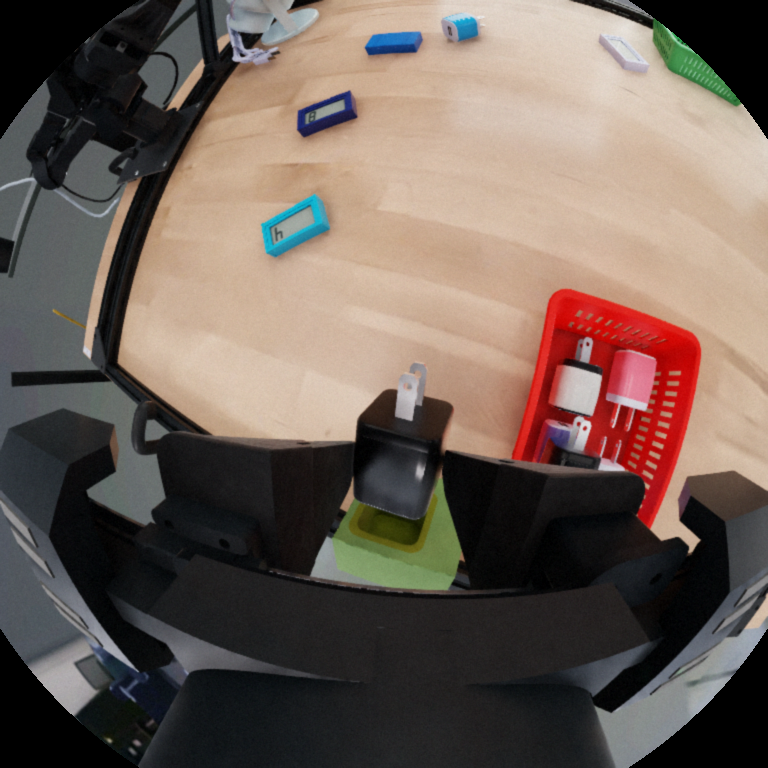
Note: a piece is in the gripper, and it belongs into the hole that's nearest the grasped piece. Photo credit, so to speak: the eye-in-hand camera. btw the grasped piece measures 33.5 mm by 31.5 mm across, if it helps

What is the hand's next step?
Swing the piece's tail end 9.0° nearer to the camera, pivoting on its leading end. Move the piece 11 mm further from the camera. Then slide it straight in.

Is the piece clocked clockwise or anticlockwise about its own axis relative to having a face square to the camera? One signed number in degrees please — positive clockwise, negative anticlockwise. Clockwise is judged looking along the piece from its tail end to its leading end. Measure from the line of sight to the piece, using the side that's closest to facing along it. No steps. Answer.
+13.0

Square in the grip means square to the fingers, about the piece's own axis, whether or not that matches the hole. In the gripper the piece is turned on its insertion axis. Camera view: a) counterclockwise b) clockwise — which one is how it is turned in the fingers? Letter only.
b

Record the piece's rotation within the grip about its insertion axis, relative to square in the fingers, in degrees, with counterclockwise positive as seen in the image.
-16.4°
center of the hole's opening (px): (395, 512)
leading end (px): (397, 489)
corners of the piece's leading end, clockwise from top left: (379, 460), (438, 477), (420, 524), (351, 501)
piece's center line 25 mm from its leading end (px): (404, 442)
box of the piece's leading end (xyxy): [351, 460, 438, 524]
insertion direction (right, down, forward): [-0.04, 0.84, 0.54]
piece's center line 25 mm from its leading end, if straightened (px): (402, 448)
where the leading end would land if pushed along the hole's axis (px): (393, 529)
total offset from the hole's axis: 11 mm
